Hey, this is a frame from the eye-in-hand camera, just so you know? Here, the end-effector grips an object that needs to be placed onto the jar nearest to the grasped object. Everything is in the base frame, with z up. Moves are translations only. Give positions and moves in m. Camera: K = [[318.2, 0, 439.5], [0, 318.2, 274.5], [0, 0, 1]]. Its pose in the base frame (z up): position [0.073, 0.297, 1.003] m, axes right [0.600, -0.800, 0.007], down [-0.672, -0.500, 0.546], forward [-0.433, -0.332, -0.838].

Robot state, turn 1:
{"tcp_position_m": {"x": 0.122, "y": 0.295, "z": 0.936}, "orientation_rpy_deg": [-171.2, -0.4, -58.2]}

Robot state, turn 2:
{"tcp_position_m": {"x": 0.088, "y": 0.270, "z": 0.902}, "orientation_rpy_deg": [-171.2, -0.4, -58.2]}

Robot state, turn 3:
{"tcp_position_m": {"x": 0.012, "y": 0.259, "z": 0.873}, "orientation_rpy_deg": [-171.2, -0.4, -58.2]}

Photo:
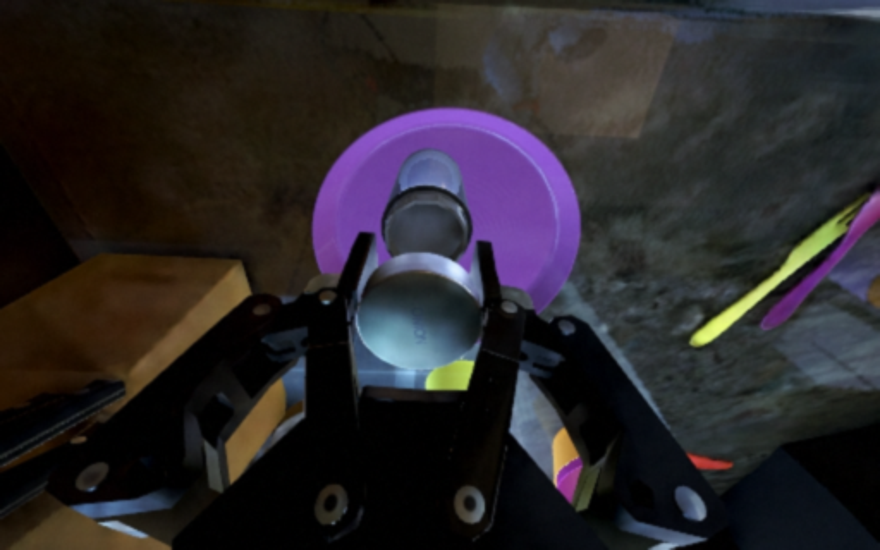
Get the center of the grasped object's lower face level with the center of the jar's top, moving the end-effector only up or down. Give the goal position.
{"x": 0.012, "y": 0.259, "z": 0.840}
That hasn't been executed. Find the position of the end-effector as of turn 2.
{"x": 0.088, "y": 0.270, "z": 0.902}
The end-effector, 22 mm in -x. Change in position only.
{"x": -0.022, "y": 0.000, "z": 0.000}
